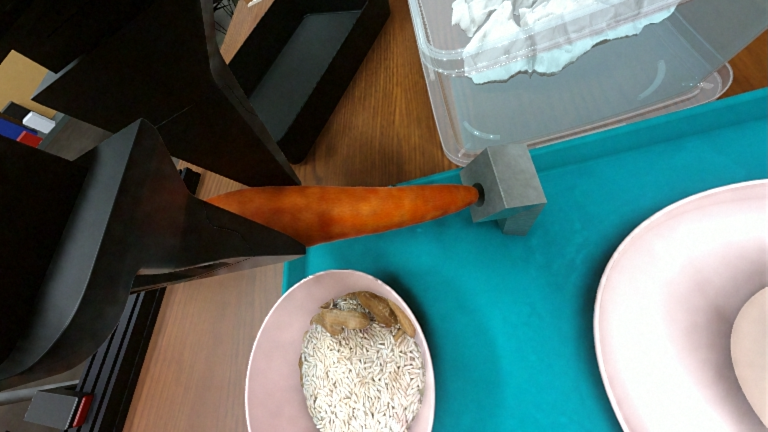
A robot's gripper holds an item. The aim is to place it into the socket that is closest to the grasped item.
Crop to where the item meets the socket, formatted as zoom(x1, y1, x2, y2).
zoom(400, 120, 530, 250)
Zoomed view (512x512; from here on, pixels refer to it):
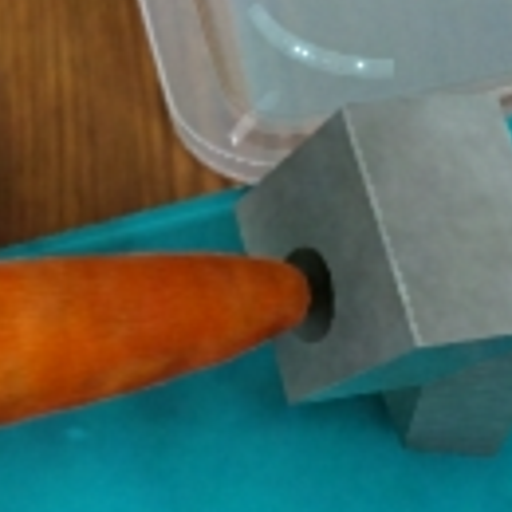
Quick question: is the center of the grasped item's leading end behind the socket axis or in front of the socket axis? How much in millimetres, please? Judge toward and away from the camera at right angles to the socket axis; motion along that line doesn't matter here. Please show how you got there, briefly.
Leading end at (305, 293), socket at (305, 295)
Gap along the axis ≈ 3.8 mm
Pushed straight in, it lands at (330, 290)
Its miss has a component of 24.9 px toward the viewer
Scale that way ≈ 4.54 px/mm
Offset = 24.9 / 4.54 = 5.5 mm
=> 5.5 mm in front
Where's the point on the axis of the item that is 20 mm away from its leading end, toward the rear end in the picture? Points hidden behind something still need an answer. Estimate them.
(170, 310)
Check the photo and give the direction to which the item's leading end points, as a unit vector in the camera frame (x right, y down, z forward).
[0.96, -0.13, 0.23]
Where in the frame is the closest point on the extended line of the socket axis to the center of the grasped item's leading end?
(282, 298)
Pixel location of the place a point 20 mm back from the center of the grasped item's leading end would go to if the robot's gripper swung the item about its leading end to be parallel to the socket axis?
(170, 311)
